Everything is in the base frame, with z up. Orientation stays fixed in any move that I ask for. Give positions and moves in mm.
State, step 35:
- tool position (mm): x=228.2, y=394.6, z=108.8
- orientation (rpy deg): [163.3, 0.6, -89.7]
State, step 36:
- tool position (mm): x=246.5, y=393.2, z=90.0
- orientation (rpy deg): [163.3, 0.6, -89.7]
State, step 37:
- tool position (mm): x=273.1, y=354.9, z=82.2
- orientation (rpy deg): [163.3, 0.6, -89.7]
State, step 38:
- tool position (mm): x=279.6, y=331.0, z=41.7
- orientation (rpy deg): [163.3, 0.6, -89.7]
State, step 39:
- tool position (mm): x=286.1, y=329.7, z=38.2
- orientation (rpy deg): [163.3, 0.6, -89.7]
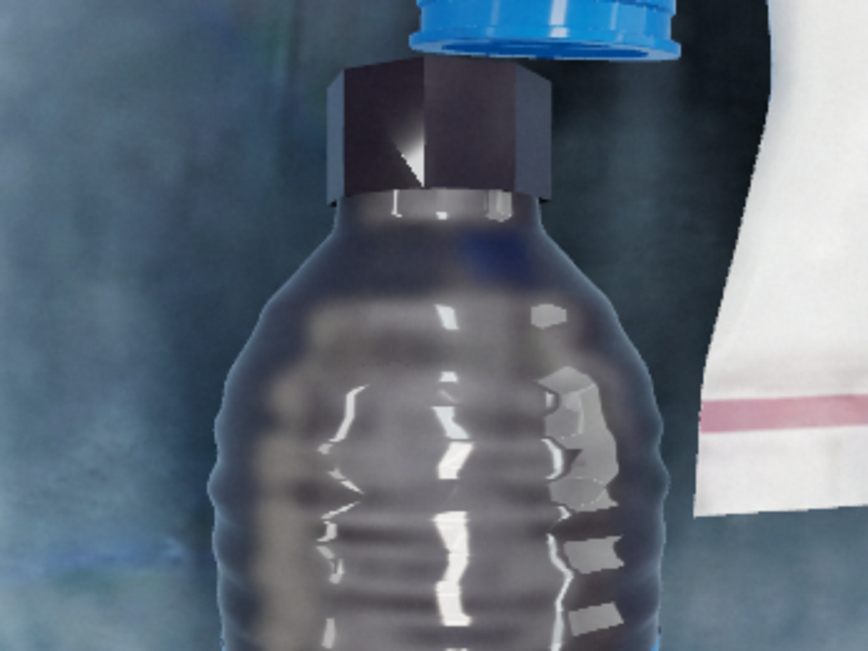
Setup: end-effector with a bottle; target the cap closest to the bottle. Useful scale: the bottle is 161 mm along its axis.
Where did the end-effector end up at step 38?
x=279.6, y=331.0, z=41.7

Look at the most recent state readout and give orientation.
[163.3, 0.6, -89.7]
